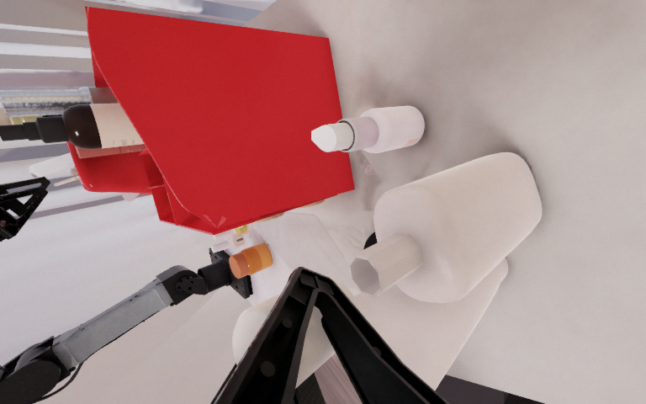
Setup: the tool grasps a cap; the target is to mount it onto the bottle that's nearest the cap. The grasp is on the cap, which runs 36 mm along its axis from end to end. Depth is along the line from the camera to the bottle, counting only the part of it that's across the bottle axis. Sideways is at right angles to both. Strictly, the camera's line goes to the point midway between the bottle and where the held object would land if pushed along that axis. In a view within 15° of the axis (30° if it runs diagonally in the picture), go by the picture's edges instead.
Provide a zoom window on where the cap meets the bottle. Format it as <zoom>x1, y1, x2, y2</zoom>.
<zoom>240, 224, 420, 404</zoom>
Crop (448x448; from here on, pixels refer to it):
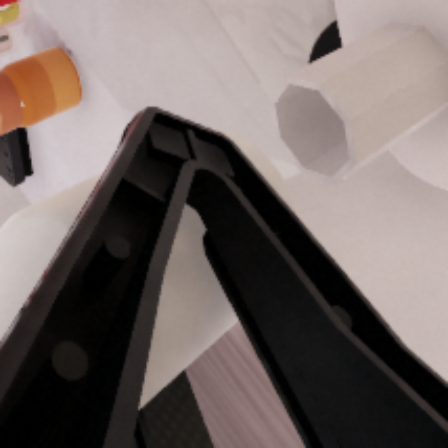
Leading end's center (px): (219, 213)
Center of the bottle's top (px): (310, 130)
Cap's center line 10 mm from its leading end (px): (183, 237)
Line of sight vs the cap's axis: 37 degrees
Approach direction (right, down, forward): [0.75, -0.25, 0.61]
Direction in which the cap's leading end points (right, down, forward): [0.52, -0.02, 0.85]
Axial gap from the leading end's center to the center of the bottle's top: 26.5 mm
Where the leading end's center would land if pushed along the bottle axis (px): (331, 142)
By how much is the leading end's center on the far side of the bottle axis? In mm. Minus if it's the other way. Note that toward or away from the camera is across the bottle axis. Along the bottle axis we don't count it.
-3.3
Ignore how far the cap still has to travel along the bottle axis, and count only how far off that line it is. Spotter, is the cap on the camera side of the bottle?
Yes
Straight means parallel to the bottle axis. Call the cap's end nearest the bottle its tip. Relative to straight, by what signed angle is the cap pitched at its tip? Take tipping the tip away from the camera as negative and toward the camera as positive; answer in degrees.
-23°
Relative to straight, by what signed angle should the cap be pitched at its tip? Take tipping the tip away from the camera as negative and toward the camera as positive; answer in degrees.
+23°
